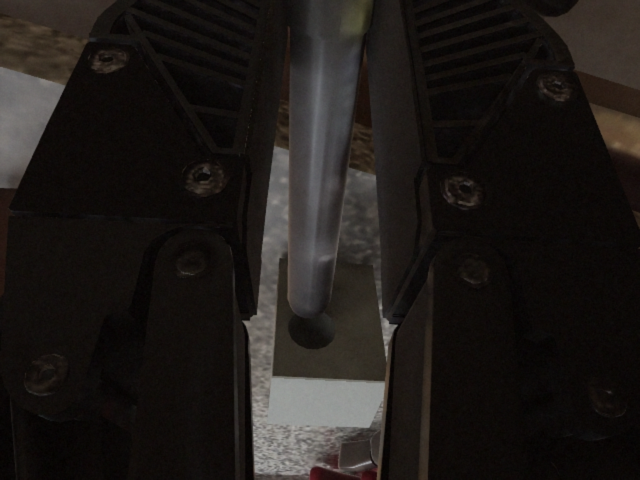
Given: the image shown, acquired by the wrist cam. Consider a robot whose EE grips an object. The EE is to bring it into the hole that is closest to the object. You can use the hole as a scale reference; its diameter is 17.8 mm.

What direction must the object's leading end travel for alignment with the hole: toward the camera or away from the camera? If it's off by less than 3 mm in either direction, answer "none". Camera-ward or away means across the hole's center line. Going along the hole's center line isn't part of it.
toward
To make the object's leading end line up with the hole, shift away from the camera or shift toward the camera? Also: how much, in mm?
6.2 mm toward
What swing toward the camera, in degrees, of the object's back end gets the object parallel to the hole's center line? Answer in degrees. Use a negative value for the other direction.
-1
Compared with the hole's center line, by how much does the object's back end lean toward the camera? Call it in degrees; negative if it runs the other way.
1
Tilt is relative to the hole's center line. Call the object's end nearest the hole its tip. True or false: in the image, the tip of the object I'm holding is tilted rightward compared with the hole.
True
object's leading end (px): (308, 303)
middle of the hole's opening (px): (312, 328)
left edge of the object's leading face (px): (289, 300)
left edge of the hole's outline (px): (288, 324)
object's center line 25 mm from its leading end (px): (312, 256)
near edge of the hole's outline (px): (308, 349)
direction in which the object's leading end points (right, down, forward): [-0.06, 0.71, 0.70]
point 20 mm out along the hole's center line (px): (318, 294)
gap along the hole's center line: 6.5 mm
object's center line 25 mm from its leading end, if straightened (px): (317, 256)
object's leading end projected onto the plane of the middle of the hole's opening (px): (306, 313)
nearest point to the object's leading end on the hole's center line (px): (314, 317)
